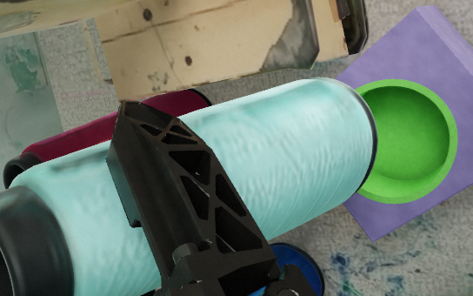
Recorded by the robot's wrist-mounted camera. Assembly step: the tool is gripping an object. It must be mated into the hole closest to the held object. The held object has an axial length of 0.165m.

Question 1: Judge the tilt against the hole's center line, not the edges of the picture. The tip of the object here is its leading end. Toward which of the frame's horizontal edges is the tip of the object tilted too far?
Toward the bottom edge
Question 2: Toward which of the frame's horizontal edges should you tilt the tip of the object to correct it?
Toward the top edge
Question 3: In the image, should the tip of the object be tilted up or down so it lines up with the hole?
up
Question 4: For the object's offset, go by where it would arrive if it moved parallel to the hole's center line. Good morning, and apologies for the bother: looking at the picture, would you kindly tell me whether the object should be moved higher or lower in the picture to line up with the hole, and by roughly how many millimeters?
Lower, by 13.3 mm
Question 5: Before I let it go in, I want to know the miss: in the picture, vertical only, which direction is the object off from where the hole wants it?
Up
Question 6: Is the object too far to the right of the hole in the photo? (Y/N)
N
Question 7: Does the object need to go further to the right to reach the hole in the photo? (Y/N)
Y
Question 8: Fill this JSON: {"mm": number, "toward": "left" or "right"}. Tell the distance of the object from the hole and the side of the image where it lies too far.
{"mm": 21.8, "toward": "left"}
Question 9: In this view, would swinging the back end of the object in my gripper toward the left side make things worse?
Yes
